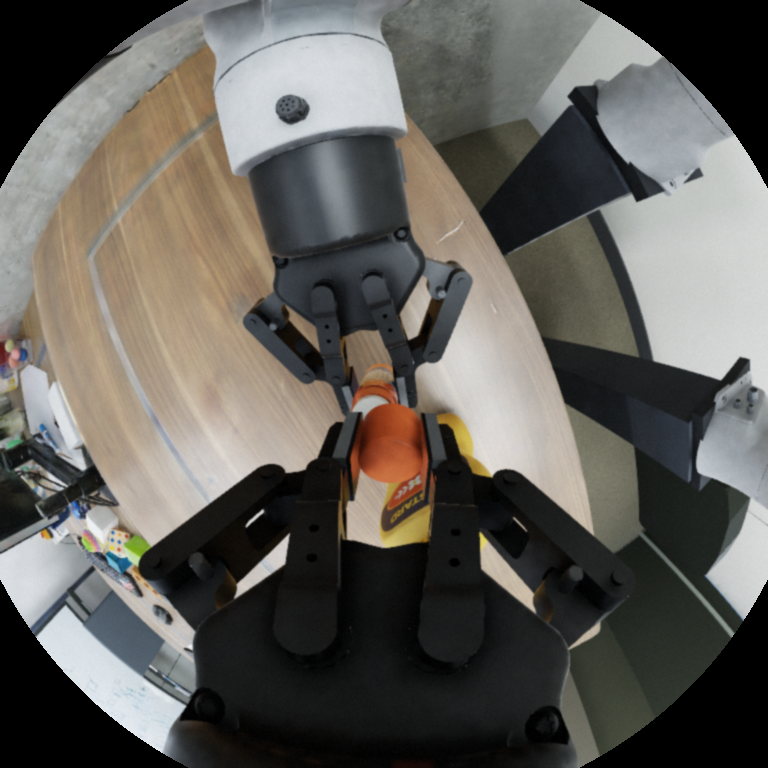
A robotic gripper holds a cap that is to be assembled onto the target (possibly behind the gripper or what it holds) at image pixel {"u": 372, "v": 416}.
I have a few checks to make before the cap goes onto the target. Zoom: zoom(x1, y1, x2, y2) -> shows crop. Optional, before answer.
zoom(310, 370, 460, 520)
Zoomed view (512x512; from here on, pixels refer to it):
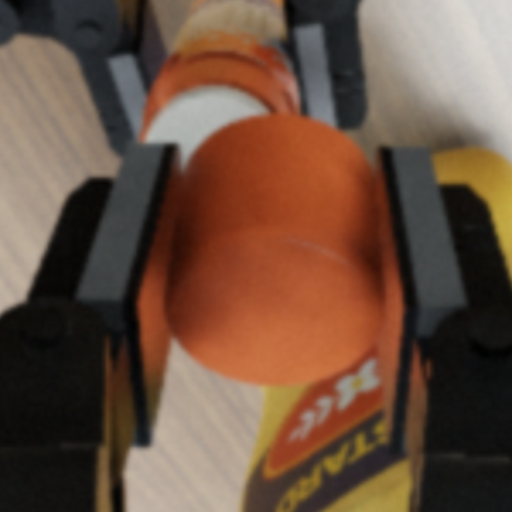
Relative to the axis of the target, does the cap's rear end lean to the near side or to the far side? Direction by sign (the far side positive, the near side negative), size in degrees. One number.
17
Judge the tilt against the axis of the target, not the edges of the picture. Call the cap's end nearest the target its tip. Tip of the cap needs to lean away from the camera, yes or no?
Yes
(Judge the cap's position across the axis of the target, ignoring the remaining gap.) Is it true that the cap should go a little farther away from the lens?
Yes
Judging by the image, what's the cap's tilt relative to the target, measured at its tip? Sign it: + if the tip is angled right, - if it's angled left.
-3°
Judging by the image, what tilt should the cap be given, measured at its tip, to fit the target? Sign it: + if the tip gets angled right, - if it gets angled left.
3°
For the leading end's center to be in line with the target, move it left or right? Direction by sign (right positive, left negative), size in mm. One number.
-10.5
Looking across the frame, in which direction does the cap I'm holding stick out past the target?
To the right.
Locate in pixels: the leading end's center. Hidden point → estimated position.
[278, 194]
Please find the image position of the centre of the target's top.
[212, 158]
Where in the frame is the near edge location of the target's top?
[222, 90]
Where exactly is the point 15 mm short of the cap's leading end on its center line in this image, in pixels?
[276, 266]
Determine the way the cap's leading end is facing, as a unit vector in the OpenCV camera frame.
[0.04, -0.50, 0.87]
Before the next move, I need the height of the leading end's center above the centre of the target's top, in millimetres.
19.5
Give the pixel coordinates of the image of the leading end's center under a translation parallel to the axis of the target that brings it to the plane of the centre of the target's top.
[281, 149]
